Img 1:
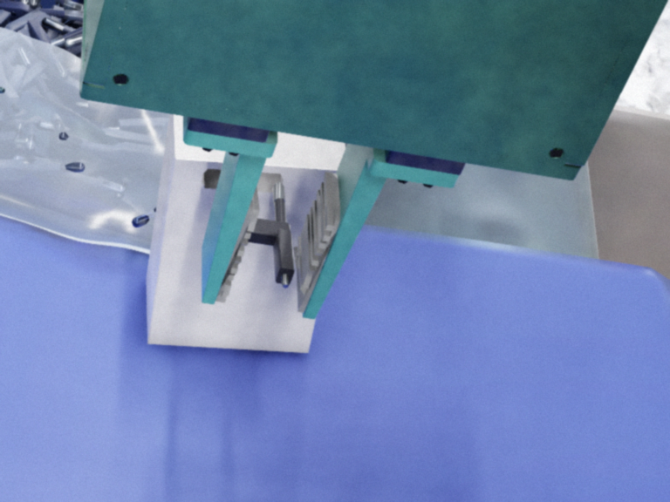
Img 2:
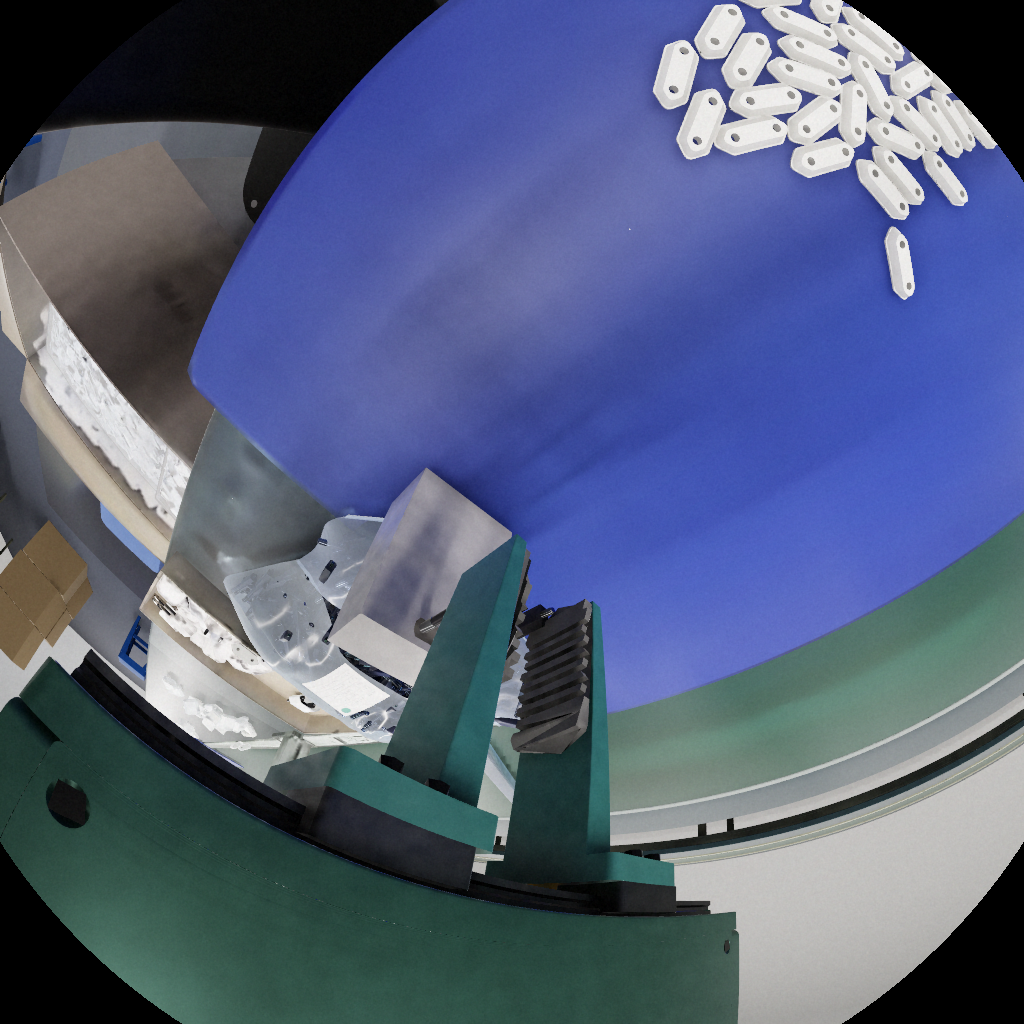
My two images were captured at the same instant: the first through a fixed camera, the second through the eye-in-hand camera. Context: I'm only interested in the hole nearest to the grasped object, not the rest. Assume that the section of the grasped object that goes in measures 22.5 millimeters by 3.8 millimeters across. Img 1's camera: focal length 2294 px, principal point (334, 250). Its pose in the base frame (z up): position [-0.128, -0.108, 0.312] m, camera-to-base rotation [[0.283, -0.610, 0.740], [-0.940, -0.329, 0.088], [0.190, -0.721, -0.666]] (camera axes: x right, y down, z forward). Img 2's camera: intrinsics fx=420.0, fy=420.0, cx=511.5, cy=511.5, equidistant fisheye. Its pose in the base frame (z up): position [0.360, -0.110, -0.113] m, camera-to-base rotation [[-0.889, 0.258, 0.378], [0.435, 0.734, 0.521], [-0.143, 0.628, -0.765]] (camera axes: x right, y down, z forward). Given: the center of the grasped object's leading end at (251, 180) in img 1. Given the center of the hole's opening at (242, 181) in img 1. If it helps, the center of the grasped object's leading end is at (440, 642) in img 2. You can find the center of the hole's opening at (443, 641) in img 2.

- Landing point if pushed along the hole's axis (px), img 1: (251, 174)
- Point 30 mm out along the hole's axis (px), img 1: (246, 241)
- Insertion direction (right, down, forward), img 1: [-0.08, -0.69, 0.72]

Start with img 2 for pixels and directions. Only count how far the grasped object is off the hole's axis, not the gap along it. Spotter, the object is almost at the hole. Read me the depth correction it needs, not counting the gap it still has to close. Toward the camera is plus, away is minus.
-4 mm
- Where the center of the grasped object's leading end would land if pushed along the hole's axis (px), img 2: (436, 644)
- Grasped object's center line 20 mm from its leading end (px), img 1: (253, 220)
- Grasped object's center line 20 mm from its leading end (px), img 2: (473, 625)
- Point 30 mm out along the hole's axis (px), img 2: (492, 615)

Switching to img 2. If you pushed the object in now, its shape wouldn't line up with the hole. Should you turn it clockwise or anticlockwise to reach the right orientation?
Turn it anticlockwise.

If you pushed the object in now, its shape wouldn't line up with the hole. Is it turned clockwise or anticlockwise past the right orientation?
It's turned clockwise past it.
